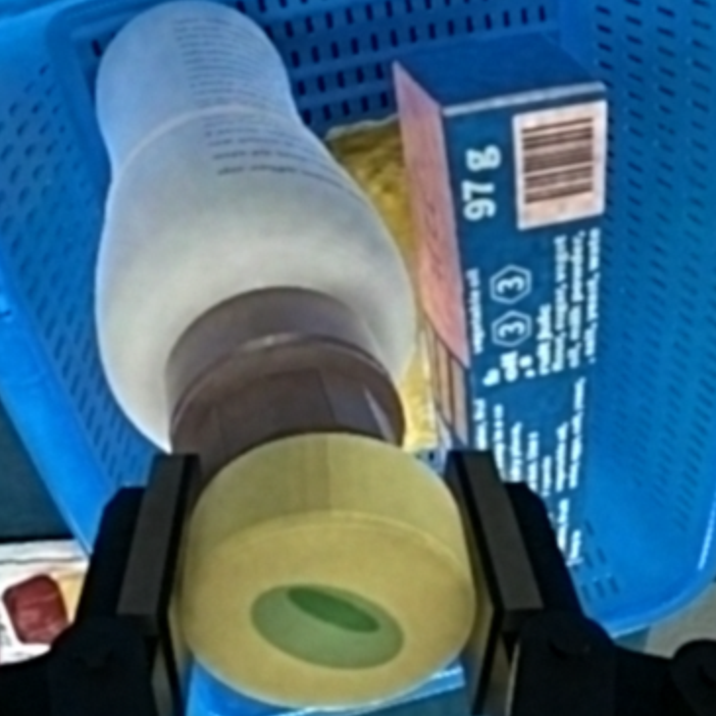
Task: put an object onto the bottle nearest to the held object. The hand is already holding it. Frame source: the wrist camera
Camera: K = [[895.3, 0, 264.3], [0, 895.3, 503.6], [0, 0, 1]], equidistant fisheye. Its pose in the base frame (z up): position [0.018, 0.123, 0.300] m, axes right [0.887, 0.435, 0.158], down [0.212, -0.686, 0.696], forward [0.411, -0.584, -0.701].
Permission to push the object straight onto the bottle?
Not yet. Swing the object's tail end 9° right and 5° farther from the camera, pivoting on its leading end. Move the object 1 mm left and 6 mm farther from the camera. Then guide it straight on.
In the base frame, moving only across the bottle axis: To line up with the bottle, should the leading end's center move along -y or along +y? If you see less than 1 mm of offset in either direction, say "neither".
-y
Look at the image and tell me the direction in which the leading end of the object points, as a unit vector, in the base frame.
[0.18, 0.03, -0.98]
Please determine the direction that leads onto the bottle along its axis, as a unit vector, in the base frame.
[0.00, 0.00, -1.00]
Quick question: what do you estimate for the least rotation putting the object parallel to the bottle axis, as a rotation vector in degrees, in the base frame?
[-2, 11, 0]
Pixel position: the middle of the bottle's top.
(307, 505)
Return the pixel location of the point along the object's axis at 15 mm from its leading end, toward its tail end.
(328, 612)
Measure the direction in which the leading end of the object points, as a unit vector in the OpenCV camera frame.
[0.02, -0.67, 0.75]
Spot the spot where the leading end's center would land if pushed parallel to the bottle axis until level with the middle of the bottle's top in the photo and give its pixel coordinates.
(309, 479)
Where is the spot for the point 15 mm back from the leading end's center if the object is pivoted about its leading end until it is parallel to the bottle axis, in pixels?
(347, 615)
